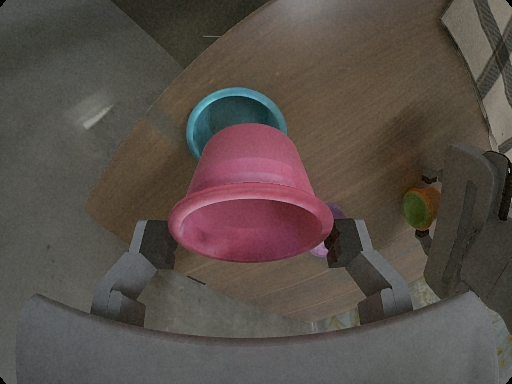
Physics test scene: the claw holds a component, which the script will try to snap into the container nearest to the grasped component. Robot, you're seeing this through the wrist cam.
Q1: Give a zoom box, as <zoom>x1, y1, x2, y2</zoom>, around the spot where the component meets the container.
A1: <zoom>140, 0, 400, 260</zoom>
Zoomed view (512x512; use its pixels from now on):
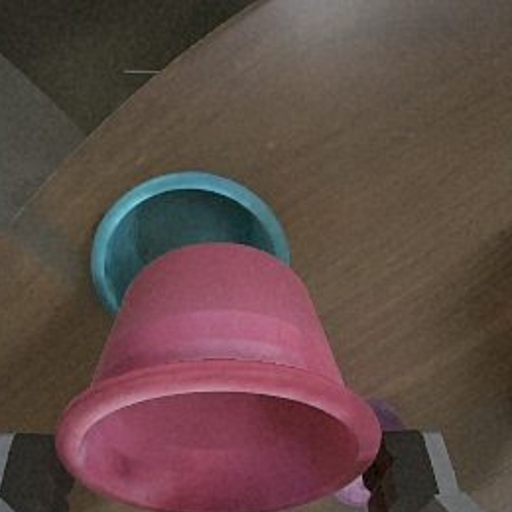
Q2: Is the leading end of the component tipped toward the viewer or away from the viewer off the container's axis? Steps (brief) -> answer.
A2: If it were straight, the component would be seen about 32° from end-on
It's seen about 45° from end-on
Its tail end leans 45 - 32 = 13° away from the viewer, so its leading end points toward the viewer
=> Toward
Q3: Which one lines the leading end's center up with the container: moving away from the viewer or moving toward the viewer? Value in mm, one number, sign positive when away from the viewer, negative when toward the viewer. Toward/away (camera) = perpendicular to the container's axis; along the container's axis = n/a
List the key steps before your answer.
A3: Leading end at (216, 316), container at (189, 272)
Gap along the axis ≈ 42.3 mm
Pushed straight in, it lands at (215, 254)
Its miss has a component of 18.4 px toward the viewer
Scale that way ≈ 2.44 px/mm
Offset = 18.4 / 2.44 = 7.5 mm
=> 7.5
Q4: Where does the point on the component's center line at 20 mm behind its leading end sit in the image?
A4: (217, 373)
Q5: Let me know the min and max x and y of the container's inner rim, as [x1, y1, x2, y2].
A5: [104, 188, 275, 342]
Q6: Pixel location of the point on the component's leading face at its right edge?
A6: (308, 320)
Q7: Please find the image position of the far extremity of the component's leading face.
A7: (212, 372)
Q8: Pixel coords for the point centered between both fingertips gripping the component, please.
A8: (217, 443)
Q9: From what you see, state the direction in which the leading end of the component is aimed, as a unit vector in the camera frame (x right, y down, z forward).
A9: [-0.02, -0.81, 0.59]
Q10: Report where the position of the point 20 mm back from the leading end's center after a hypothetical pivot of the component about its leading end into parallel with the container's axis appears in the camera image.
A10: (217, 360)
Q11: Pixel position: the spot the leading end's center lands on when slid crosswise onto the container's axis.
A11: (183, 337)
